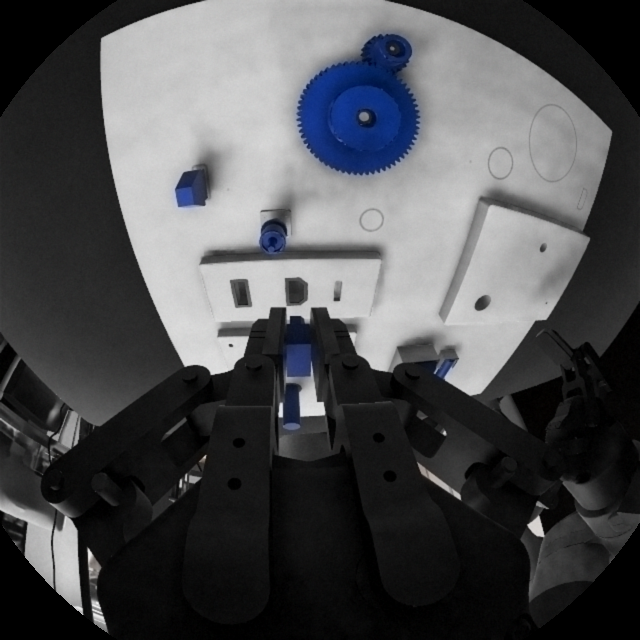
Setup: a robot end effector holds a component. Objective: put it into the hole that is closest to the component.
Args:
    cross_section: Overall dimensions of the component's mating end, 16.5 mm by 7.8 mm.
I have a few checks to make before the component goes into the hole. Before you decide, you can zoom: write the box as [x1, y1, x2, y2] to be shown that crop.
[210, 250, 360, 400]
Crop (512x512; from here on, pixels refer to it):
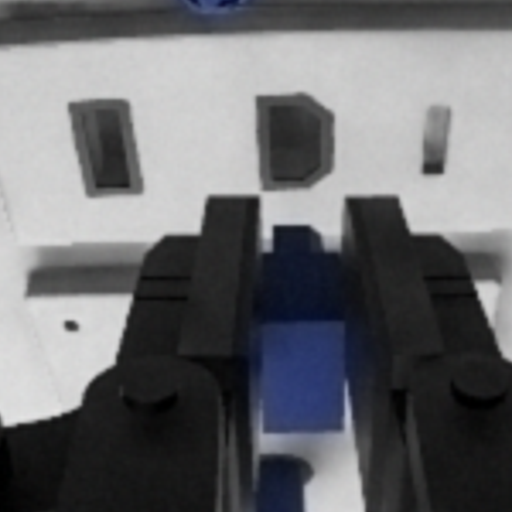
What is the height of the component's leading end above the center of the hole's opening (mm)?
37.5
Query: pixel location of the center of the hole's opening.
(296, 144)
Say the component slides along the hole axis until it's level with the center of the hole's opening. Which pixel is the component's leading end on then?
(292, 128)
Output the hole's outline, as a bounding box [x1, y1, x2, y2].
[270, 106, 320, 181]
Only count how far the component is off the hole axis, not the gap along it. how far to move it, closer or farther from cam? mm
farther, 3.8 mm
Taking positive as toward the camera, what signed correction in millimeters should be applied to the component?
-3.8 mm
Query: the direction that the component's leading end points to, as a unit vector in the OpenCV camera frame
[-0.10, -0.57, 0.81]
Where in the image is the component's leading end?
(296, 268)
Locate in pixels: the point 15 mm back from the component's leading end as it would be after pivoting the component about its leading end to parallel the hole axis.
(299, 340)
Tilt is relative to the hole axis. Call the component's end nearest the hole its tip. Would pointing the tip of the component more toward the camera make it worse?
No
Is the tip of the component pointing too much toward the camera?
No
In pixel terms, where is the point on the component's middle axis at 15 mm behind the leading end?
(300, 329)
